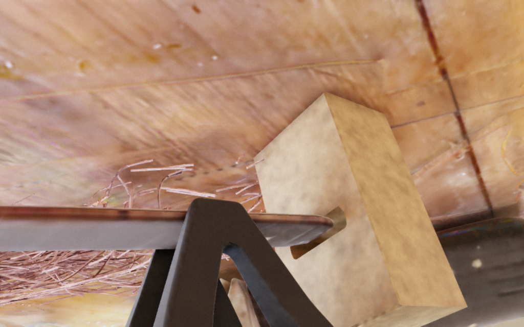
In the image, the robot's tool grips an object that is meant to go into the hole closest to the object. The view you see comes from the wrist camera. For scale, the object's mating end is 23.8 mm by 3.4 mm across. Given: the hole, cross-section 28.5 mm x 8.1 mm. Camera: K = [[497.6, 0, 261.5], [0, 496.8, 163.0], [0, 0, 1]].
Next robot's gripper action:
Tilt the object's tail end 6° toward the top of the picture and 3° nearer to the camera, pivoting on its leading end. Twist it 6° anticlockwise, as seen from its tail end. Move the object 3.4 mm further from the camera. Then guide it straight in.
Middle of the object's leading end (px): (320, 232)
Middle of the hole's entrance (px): (316, 233)
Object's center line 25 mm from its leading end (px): (259, 231)
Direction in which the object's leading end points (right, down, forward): [0.82, 0.08, 0.56]
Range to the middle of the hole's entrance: 17.5 cm
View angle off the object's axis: 49°
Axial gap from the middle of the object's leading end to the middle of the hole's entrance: 1.7 mm
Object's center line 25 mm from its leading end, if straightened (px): (262, 224)
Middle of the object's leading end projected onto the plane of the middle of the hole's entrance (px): (323, 232)
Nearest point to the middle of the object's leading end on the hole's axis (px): (312, 233)
